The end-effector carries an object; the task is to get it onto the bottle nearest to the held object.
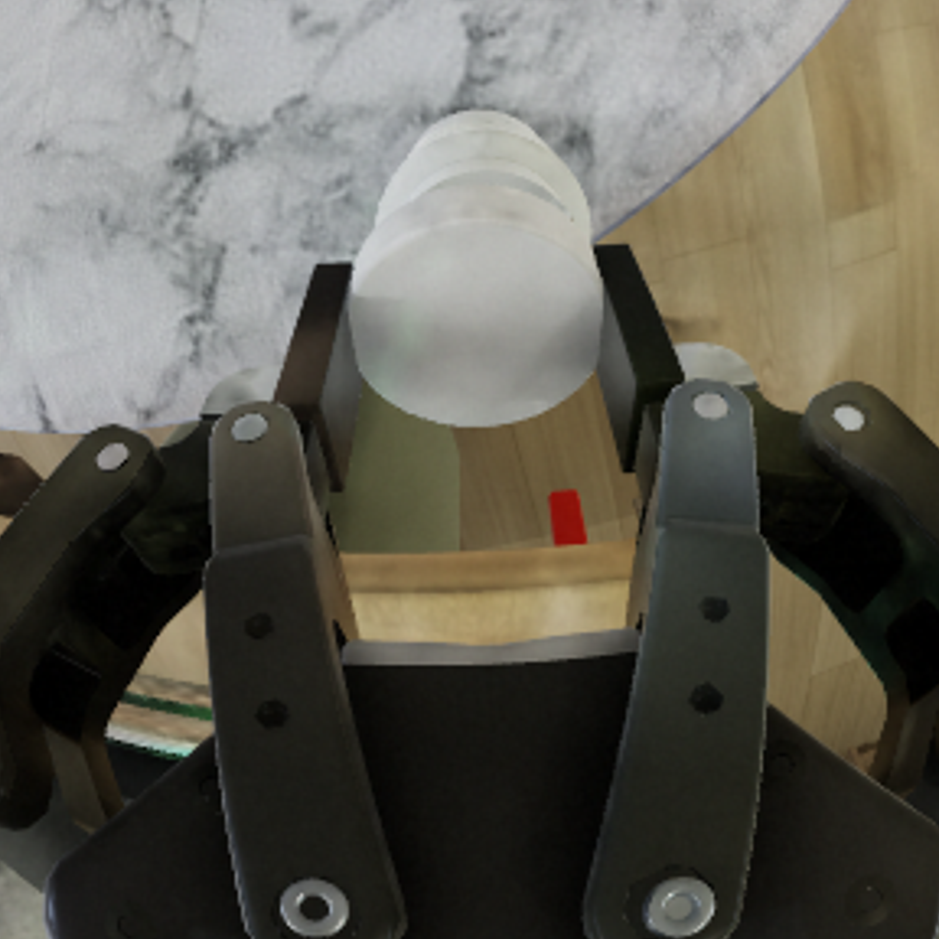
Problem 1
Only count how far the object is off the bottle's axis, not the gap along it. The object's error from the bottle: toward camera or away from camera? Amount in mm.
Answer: Away from camera, 1.6 mm.
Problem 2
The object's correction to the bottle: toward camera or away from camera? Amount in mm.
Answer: Toward camera, 1.6 mm.
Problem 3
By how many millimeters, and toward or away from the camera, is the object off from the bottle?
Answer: 1.6 mm away from the camera.
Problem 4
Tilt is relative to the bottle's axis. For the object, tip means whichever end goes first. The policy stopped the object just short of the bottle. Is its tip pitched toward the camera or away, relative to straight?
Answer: Its tip is pitched toward the camera.
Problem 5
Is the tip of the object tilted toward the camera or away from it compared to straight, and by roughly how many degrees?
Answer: Toward the camera, 15°
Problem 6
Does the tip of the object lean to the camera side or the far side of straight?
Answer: It leans to the camera side, by 15°.
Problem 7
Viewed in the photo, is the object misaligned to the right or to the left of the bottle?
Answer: Left
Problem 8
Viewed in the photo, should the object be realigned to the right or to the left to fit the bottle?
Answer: Right
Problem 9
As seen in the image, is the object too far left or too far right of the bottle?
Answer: Too far left
